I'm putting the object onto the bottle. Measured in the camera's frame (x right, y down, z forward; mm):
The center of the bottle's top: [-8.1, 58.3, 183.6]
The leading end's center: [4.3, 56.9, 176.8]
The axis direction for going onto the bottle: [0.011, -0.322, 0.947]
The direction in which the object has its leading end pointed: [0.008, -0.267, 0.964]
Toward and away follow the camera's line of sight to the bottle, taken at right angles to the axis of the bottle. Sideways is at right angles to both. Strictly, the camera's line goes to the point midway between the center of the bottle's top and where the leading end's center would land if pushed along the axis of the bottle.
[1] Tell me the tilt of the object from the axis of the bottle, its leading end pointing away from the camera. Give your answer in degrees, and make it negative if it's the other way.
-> 3
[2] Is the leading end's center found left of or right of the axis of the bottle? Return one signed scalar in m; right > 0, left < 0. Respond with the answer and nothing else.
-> 0.0124
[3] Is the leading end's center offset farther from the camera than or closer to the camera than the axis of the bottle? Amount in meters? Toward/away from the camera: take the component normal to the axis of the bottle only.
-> closer, 0.0039 m
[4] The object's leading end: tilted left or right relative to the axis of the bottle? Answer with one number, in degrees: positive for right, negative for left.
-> 0
